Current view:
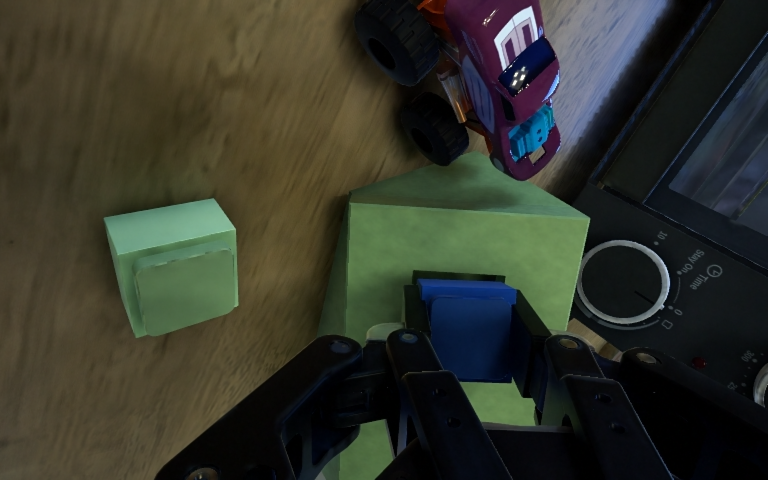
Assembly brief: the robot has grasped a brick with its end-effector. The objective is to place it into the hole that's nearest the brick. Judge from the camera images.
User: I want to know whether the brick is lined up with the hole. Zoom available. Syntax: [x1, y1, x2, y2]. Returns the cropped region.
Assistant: [360, 210, 540, 390]
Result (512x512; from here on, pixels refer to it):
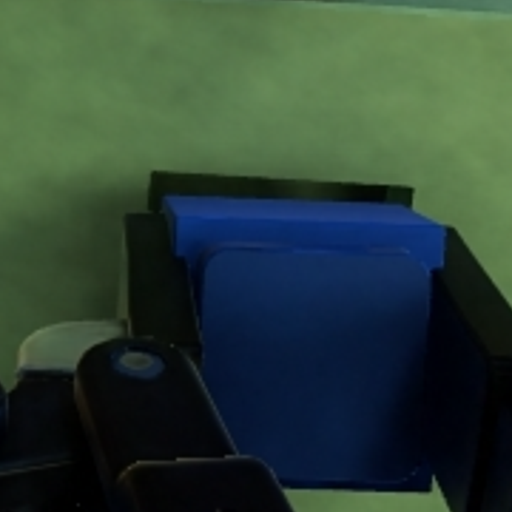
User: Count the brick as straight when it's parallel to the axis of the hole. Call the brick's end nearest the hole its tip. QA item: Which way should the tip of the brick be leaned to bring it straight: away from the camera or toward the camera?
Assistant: The tip should be leaned 15° toward the camera.
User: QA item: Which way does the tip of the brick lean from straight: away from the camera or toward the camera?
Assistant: The tip leans 15° away from the camera.
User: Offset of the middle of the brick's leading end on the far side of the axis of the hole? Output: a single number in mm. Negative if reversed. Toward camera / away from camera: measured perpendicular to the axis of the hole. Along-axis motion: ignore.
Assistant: -0.1
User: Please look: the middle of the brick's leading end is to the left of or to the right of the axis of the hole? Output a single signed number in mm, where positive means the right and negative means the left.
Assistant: 0.2
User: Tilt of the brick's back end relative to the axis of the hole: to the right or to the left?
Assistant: Right
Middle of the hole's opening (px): [267, 298]
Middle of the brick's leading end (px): [276, 319]
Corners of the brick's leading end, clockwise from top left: [161, 194], [401, 203], [389, 442], [151, 434]
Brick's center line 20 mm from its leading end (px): [305, 357]
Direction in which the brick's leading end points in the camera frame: [-0.01, -0.04, 1.00]
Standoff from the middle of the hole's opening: 6.3 mm
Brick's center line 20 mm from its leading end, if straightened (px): [301, 400]
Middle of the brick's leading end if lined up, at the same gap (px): [274, 320]
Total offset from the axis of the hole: 0.2 mm
